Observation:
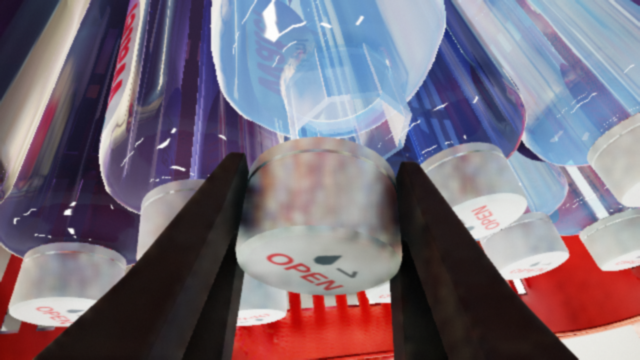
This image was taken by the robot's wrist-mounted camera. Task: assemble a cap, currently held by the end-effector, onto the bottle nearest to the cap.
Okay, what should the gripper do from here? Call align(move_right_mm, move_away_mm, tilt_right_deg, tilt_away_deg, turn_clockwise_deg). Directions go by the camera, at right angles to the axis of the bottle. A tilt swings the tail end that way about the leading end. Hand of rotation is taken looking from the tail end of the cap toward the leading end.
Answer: align(8.3, -6.8, 10, 4, 0)
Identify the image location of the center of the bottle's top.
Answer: x=350, y=139
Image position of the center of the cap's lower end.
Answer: x=321, y=186
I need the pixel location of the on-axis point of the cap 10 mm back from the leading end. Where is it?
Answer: x=320, y=225
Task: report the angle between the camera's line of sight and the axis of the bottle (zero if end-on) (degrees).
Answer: 50 degrees
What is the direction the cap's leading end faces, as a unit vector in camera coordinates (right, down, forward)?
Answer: [0.04, -0.80, 0.60]
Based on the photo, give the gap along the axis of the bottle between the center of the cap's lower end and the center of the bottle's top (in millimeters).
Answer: 5.5 mm
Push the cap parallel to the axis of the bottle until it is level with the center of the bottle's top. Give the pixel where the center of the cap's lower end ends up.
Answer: x=318, y=166
